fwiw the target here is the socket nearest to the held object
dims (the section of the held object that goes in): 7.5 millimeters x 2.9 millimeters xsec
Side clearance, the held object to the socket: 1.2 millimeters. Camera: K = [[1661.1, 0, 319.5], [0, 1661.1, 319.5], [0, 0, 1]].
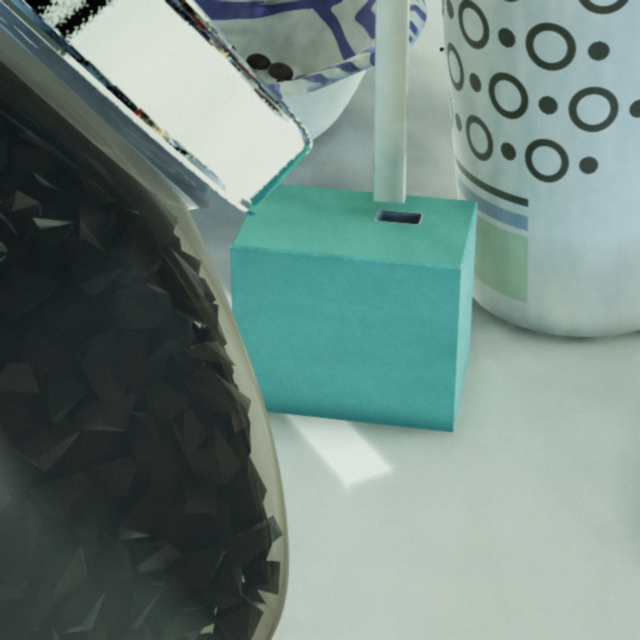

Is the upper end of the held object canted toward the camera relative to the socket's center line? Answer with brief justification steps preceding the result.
Lower end at (389, 199)
30 mm back along its center line: (392, 75)
If it were straight, that would be at (391, 79)
The difference has a component of 3.9 px away from the camera
At about 1.81 px/mm, that's 3.9 / 1.81 = 2.2 mm
Its upper end leans asin(2.2 / 30) = 4° that way, so its lower end points toward the camera
Final answer: No
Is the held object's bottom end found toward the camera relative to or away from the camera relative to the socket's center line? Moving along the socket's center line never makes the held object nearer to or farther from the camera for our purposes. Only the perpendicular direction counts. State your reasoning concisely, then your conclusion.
Lower end at (389, 199), socket at (399, 217)
Gap along the axis ≈ 4.0 mm
Pushed straight in, it lands at (388, 215)
Its miss has a component of 1.6 px away from the camera
Scale that way ≈ 2.04 px/mm
Offset = 1.6 / 2.04 = 0.8 mm
Final answer: Away
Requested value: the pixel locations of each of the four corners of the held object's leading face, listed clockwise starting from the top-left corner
(374, 196), (405, 198), (403, 203), (372, 201)
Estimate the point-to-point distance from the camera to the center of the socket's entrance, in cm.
38.6 cm
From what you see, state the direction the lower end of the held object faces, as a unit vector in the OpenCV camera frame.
[0.00, 0.89, 0.46]
